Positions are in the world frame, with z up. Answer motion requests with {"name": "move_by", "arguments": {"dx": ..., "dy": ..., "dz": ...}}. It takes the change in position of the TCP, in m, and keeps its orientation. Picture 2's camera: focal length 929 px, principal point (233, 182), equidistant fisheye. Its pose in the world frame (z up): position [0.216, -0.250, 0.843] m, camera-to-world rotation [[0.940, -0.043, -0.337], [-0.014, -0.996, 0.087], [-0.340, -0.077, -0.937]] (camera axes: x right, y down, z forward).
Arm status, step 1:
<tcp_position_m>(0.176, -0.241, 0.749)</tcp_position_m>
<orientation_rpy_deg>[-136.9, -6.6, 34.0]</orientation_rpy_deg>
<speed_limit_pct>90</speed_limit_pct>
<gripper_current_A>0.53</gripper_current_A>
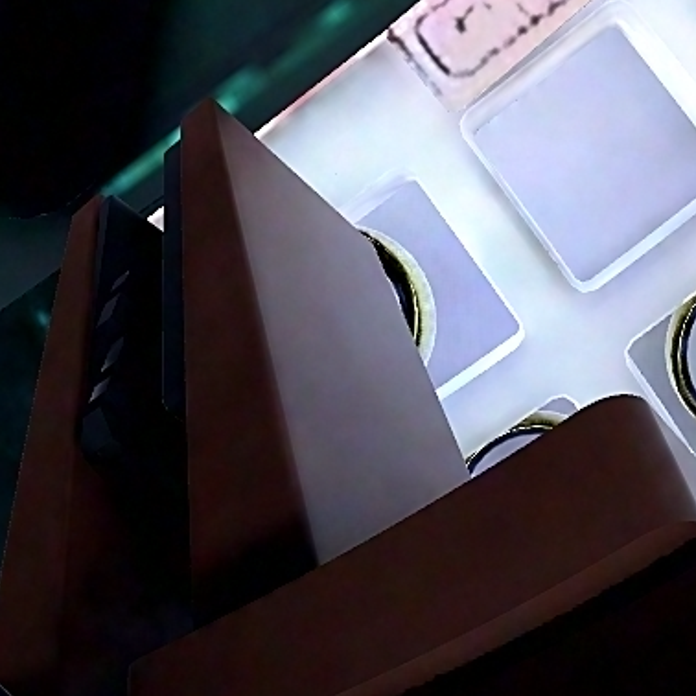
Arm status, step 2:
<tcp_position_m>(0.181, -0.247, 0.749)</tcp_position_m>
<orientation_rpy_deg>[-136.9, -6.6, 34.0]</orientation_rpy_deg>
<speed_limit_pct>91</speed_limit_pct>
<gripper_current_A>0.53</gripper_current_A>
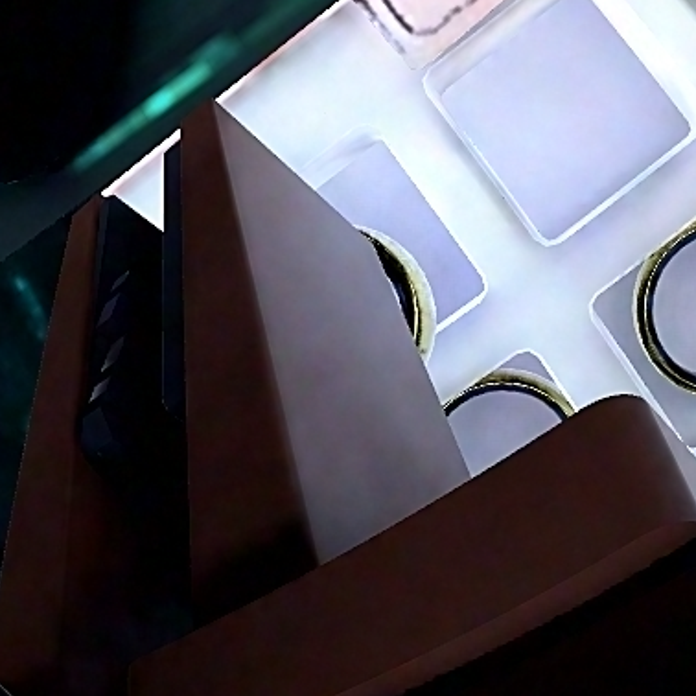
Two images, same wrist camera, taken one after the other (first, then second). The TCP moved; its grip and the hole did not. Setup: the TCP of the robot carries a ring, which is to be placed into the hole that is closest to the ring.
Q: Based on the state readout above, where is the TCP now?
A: (0.181, -0.247, 0.749)

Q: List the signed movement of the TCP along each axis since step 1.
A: (0.005, -0.006, 0.000)

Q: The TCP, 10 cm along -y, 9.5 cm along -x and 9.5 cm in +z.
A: {"name": "move_by", "arguments": {"dx": -0.095, "dy": -0.100, "dz": 0.095}}

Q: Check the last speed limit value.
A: 91%
